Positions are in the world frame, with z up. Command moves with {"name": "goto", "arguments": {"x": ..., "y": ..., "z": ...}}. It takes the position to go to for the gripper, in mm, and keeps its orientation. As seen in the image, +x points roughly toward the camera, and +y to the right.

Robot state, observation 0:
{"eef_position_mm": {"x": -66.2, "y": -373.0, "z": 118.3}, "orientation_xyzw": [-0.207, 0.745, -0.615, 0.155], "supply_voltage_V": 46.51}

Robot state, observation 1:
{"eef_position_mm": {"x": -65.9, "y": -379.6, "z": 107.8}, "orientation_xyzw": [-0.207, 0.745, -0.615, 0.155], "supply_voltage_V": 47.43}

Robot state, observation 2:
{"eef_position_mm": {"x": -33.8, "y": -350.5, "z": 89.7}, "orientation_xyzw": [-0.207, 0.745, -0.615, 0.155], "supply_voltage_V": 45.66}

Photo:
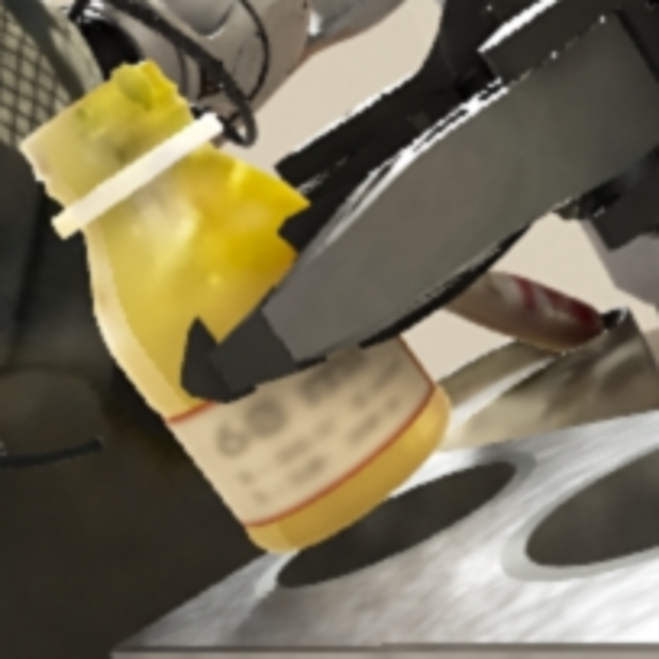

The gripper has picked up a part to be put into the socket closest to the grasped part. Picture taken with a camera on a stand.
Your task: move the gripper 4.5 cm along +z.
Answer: {"name": "goto", "arguments": {"x": -33.8, "y": -350.5, "z": 134.7}}
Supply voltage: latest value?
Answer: 45.66 V
